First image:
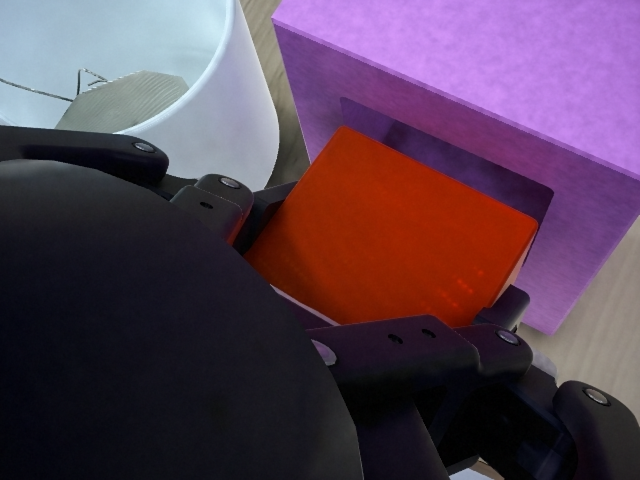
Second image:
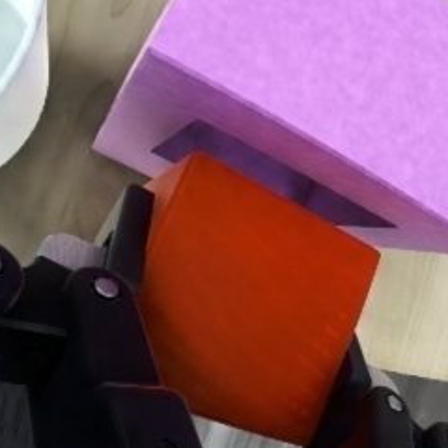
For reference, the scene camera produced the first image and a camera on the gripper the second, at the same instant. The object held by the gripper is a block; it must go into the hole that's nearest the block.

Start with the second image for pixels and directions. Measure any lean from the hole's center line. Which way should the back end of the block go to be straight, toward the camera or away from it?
Away from the camera, by 7°.
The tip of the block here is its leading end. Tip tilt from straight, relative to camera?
7° away from the camera.
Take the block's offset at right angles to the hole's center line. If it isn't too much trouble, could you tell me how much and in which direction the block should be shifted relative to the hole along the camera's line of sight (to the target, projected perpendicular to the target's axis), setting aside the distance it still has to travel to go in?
2.6 mm toward the camera
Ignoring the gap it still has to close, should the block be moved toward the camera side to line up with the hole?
Yes
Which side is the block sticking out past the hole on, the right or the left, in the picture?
right
